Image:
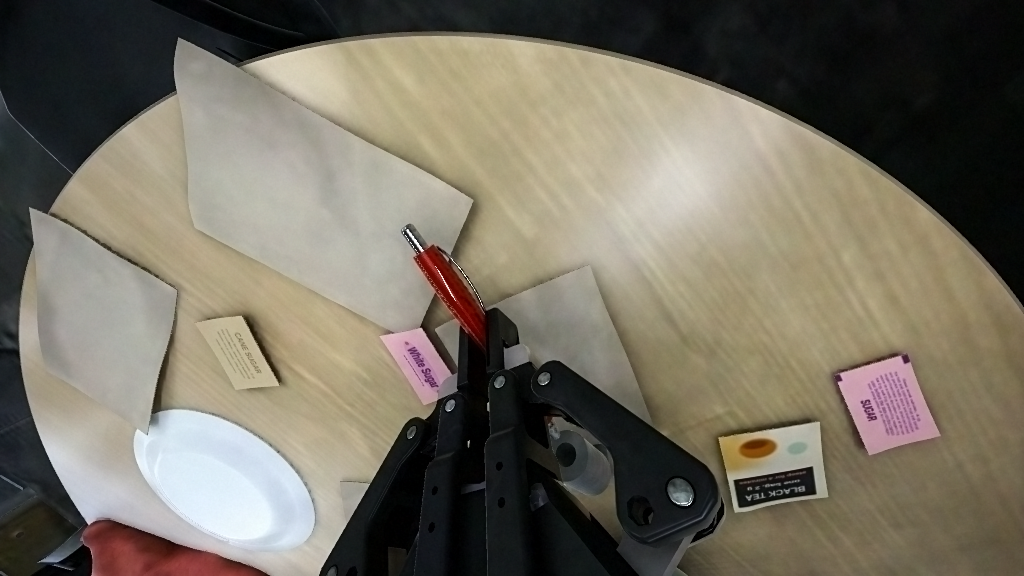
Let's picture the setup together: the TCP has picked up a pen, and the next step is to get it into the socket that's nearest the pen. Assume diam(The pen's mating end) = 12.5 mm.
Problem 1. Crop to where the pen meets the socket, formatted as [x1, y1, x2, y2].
[510, 400, 610, 500]
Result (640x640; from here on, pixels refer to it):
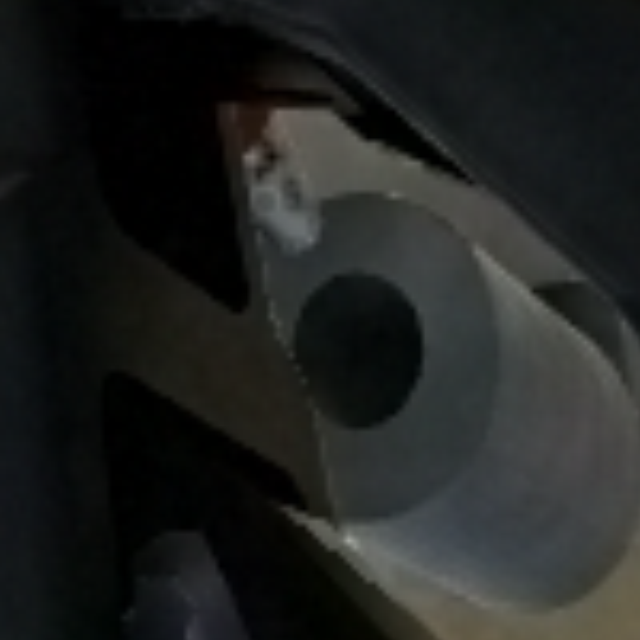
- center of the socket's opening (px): (356, 348)
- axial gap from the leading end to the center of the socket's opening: 17 mm
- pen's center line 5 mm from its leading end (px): (276, 197)
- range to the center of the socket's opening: 20.8 cm
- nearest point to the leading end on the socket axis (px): (276, 295)
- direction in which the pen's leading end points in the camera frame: [0.51, 0.80, 0.31]
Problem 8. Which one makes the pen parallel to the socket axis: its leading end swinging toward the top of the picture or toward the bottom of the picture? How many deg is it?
20° up
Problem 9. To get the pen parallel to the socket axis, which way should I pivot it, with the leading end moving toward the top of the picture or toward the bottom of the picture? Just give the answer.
up
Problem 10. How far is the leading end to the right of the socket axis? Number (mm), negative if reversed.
+3
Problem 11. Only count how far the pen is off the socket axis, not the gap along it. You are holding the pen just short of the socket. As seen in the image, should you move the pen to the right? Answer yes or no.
No
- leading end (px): (302, 234)
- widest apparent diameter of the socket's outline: 158 px
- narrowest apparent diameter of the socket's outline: 132 px
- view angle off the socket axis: 27°
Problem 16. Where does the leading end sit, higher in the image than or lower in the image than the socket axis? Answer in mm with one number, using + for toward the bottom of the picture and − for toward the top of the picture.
-5
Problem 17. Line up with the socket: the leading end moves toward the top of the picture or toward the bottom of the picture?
down
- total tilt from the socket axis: 20°
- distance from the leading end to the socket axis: 5 mm
